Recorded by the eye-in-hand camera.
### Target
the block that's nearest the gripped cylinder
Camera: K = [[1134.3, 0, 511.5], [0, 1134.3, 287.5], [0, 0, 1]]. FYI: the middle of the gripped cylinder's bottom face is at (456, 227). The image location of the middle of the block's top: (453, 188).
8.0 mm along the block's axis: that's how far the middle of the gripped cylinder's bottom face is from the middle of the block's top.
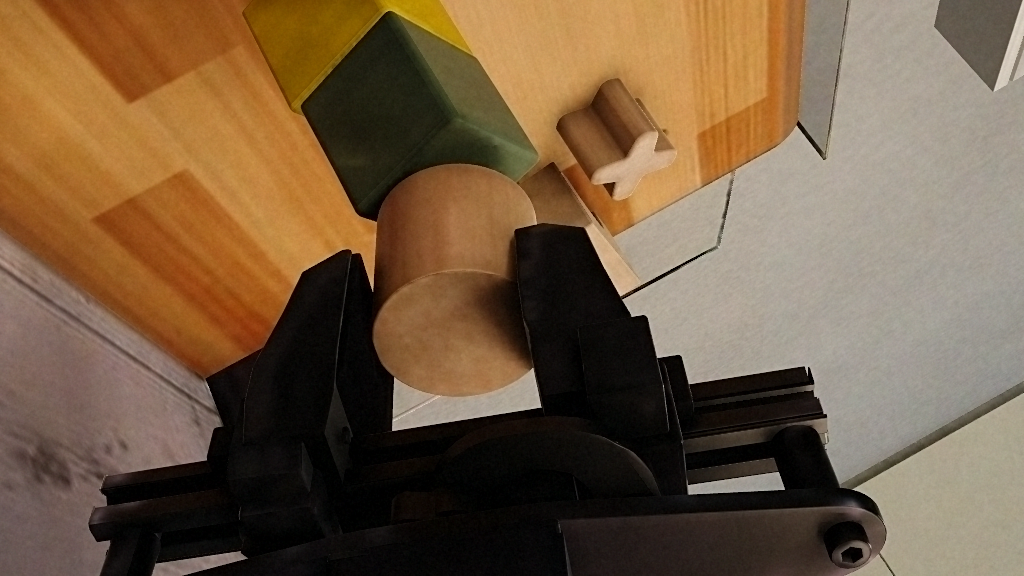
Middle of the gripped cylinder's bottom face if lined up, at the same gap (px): (471, 221)

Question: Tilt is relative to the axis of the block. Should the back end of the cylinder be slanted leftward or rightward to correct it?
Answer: It should be slanted rightward.

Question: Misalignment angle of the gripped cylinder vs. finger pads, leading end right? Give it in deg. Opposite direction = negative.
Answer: 0

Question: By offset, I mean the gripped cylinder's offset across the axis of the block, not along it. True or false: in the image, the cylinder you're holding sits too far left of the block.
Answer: True

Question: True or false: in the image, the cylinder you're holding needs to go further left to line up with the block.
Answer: False
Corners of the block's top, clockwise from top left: (354, 218), (457, 118), (545, 160), (449, 248)
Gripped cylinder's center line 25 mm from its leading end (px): (460, 323)
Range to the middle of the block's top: 20.8 cm
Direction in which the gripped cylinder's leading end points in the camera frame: [-0.06, -0.66, 0.75]

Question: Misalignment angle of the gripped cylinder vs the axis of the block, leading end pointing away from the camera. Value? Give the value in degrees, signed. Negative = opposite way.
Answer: 24

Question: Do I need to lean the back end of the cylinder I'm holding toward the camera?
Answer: No.
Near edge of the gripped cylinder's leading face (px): (432, 165)
